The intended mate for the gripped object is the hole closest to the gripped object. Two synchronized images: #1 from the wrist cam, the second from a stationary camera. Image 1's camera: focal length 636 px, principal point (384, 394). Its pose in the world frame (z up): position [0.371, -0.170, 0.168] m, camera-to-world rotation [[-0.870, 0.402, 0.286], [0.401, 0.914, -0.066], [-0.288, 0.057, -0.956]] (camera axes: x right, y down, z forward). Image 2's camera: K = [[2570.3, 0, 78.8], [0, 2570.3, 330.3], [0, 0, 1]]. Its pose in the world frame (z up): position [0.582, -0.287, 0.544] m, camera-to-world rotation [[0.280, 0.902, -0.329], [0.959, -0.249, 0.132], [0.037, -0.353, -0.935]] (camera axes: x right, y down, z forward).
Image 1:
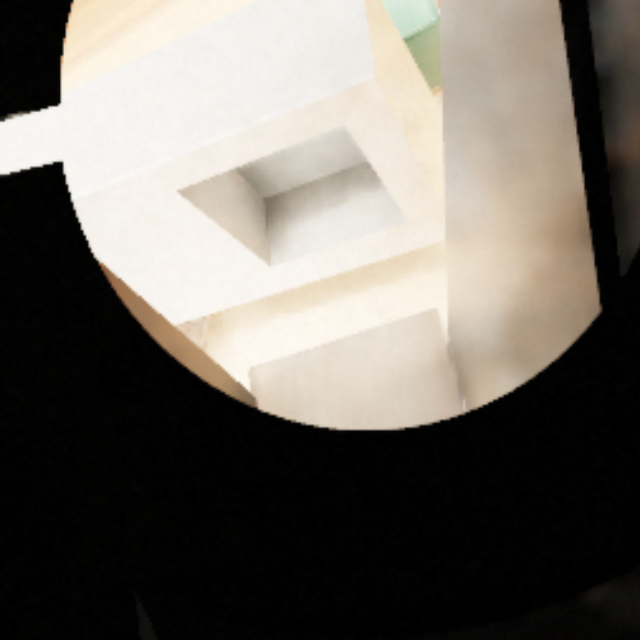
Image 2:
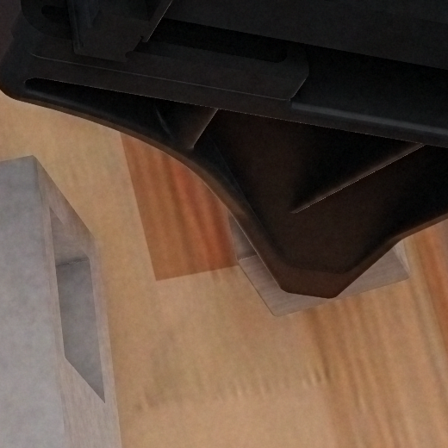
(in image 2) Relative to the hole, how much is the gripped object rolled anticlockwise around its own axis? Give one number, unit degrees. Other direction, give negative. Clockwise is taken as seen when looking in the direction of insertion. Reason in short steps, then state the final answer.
Across its leading end, its midline runs from (228, 163) to (255, 290)
Matched to the hole, that would run from (226, 161) to (256, 293)
So it's rolled about 5° clockwise
Final answer: -5
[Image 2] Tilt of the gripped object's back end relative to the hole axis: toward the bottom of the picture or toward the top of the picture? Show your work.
Leading end at (241, 226)
10 mm back along its center line: (288, 212)
If it were straight, that would be at (290, 217)
The difference has a component of 5.1 px toward the top of the picture
At about 4.97 px/mm, that's 5.1 / 4.97 = 1.0 mm
Its back end leans asin(1.0 / 10) = 6° that way, so its leading end points toward the bottom of the picture
Final answer: up
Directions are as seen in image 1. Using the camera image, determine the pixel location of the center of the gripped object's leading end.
(368, 369)
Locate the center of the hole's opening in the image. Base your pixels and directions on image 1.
(301, 207)
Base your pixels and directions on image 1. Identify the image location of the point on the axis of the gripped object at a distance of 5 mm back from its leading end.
(374, 397)
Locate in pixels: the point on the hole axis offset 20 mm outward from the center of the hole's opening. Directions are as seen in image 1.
(312, 302)
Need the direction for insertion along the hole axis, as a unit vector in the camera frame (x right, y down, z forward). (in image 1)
[-0.14, -0.95, 0.29]
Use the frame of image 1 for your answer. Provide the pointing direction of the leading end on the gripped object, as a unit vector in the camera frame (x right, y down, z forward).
[-0.20, -0.91, 0.37]
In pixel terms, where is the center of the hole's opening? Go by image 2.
(77, 306)
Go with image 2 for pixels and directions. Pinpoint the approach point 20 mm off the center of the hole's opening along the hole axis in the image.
(172, 288)
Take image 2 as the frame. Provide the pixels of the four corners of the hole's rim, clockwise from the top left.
(48, 205), (89, 259), (105, 403), (64, 357)
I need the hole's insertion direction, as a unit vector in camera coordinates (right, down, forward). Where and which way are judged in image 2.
[-0.96, 0.18, 0.21]
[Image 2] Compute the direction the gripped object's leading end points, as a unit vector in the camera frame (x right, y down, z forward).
[-0.93, 0.28, 0.23]
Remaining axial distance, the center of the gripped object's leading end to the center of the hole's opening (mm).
36.0 mm
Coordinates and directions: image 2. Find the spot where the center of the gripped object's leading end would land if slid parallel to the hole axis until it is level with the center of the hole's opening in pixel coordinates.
(70, 259)
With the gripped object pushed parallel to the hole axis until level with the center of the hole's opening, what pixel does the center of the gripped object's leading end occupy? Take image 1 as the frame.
(342, 184)
